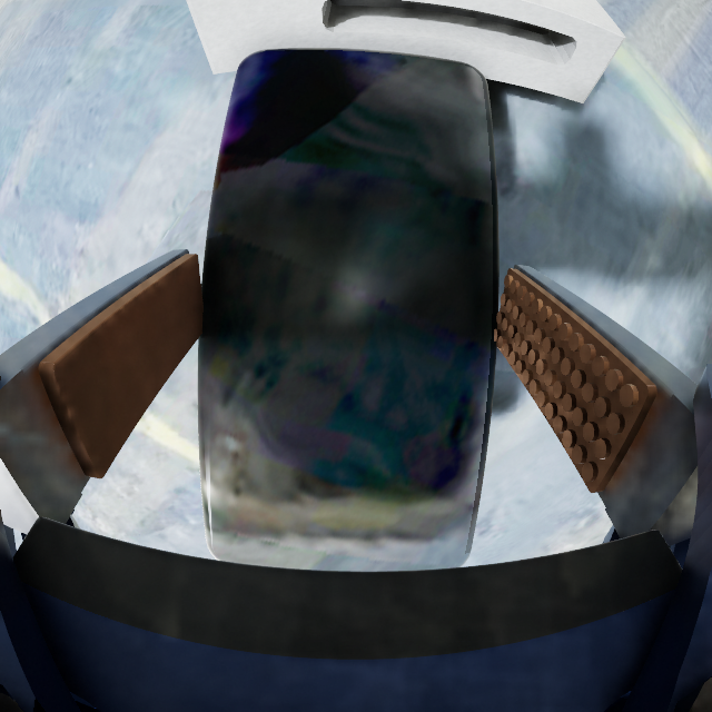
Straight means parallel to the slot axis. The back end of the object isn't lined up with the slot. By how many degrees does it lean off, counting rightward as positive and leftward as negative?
-3.0°
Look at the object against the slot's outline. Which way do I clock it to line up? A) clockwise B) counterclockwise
B
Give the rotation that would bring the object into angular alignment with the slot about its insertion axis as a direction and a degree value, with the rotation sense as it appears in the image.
anticlockwise 2.3 deg
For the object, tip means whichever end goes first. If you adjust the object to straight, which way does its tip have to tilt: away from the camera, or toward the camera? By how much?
Away from the camera, 12.2 degrees
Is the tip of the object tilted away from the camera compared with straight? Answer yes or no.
no
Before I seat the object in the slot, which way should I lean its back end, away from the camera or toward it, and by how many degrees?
Toward the camera, by 12.2 degrees.
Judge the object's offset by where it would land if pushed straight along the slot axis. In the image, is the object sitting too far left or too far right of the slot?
Left
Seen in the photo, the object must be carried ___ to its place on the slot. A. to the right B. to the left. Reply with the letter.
A
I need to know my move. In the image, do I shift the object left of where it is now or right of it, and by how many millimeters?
Right of it, 30 mm
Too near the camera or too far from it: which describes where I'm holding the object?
Too far from it.
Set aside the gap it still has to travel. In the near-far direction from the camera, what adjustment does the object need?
Move it nearer the camera.
